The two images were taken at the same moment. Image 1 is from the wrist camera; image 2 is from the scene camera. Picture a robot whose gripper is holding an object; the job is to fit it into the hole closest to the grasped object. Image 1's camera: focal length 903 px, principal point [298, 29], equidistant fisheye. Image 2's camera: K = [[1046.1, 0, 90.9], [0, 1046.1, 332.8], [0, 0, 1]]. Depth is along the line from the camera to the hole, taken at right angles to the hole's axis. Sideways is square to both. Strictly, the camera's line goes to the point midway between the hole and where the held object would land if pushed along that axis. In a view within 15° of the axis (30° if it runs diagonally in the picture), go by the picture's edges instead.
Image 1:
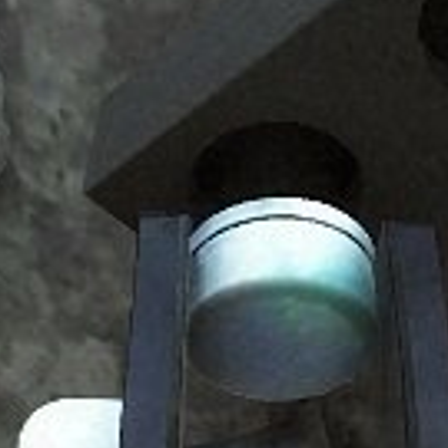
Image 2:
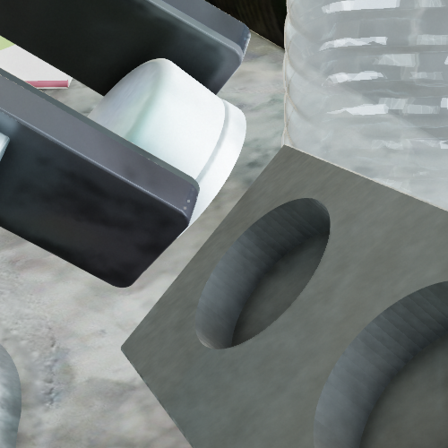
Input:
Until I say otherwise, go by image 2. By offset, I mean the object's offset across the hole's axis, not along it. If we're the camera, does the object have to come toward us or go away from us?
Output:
away from us

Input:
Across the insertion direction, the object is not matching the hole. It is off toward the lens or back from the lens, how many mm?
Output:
Toward the lens, 2 mm.

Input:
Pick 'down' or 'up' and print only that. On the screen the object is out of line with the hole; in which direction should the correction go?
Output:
down
